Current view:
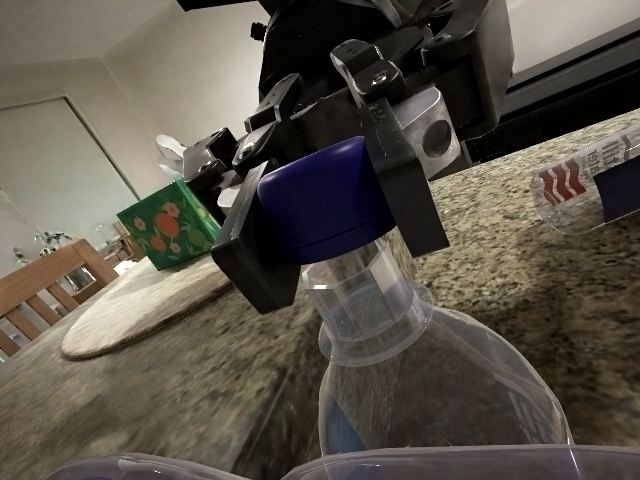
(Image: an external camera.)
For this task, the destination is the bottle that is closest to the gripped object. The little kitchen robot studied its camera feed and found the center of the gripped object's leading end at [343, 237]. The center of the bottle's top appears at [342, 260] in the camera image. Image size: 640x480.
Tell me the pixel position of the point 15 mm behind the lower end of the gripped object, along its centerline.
[320, 179]
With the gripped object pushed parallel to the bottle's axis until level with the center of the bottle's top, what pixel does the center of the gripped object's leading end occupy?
[354, 256]
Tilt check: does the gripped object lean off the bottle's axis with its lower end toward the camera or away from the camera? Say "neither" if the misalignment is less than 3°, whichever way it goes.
Toward
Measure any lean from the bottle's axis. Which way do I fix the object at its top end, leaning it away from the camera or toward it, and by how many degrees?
Toward the camera, 8°
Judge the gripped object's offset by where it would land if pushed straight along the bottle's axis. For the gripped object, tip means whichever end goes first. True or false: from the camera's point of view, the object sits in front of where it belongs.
True
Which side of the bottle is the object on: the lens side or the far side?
the lens side
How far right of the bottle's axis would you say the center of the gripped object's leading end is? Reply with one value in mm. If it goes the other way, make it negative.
3.0
